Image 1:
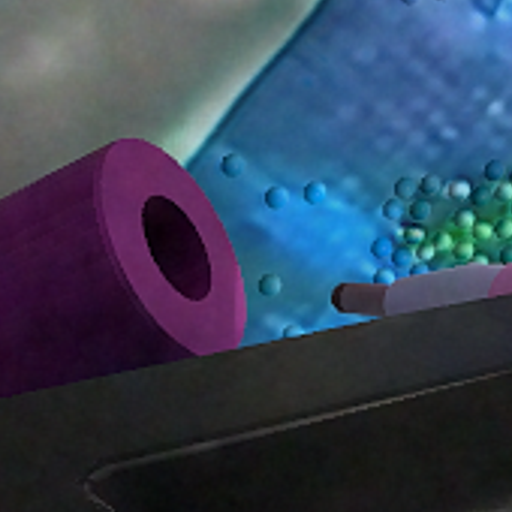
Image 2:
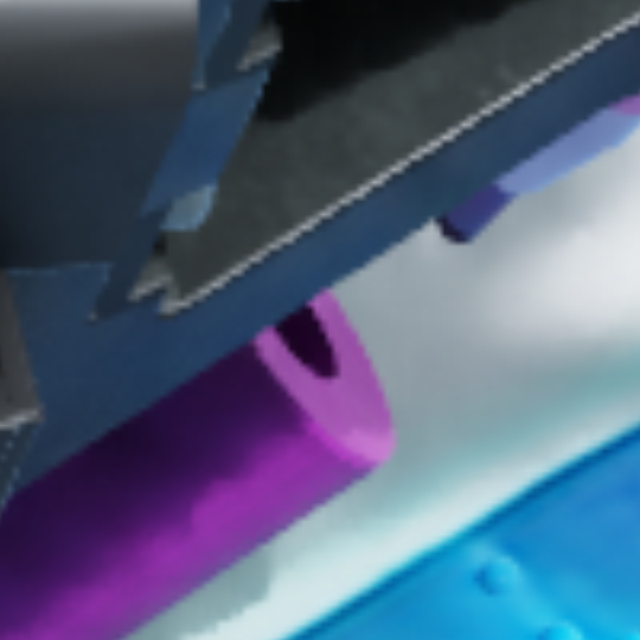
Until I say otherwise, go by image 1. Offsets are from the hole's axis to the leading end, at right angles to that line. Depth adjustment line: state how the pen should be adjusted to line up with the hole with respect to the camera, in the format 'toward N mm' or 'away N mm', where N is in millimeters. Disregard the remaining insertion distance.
away 3.1 mm

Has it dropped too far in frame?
Yes

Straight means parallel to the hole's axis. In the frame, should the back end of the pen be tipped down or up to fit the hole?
up

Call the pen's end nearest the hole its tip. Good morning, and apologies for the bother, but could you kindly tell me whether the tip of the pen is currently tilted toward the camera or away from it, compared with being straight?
Away

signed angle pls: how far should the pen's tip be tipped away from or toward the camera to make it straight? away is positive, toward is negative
-22.3°

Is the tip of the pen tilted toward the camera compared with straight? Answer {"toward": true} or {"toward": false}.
{"toward": false}
